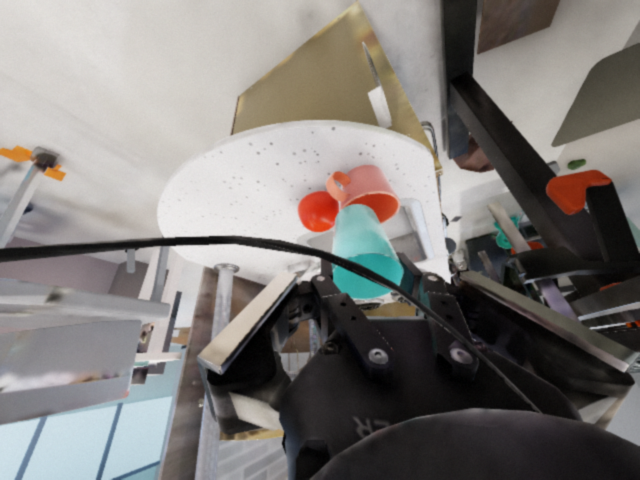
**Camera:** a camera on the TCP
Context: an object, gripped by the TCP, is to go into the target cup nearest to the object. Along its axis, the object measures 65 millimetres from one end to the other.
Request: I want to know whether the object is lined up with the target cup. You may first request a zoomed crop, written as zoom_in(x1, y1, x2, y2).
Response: zoom_in(230, 140, 440, 350)
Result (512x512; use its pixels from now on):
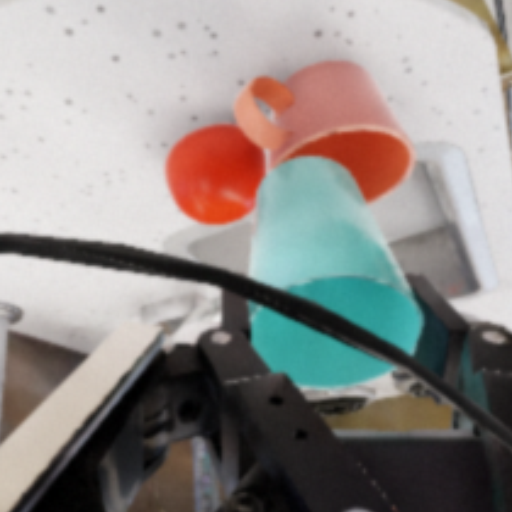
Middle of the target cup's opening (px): [340, 176]
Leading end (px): [305, 198]
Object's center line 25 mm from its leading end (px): [314, 242]
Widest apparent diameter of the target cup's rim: 139 px
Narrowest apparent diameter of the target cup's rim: 75 px
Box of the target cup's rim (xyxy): [273, 131, 410, 212]
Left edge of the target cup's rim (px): [274, 191]
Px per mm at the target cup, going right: 2.6
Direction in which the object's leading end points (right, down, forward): [0.02, -0.65, 0.76]
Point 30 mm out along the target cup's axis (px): [355, 241]
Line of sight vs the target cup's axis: 56 degrees
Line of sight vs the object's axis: 37 degrees
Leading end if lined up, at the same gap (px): [348, 209]
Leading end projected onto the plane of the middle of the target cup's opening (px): [299, 163]
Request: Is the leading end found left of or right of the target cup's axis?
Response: Left
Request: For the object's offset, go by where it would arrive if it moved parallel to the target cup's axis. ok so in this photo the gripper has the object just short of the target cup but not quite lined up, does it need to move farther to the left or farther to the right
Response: farther to the right
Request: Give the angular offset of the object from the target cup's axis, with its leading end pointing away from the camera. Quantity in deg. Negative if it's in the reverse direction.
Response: +21
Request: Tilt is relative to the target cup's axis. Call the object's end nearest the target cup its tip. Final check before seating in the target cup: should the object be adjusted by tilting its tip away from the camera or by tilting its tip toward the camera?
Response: It should be adjusted by tilting its tip 21° toward the camera.
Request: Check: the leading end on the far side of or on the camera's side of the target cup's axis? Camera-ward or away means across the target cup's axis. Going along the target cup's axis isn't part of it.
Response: Camera's side
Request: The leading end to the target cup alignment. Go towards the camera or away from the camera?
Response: Away
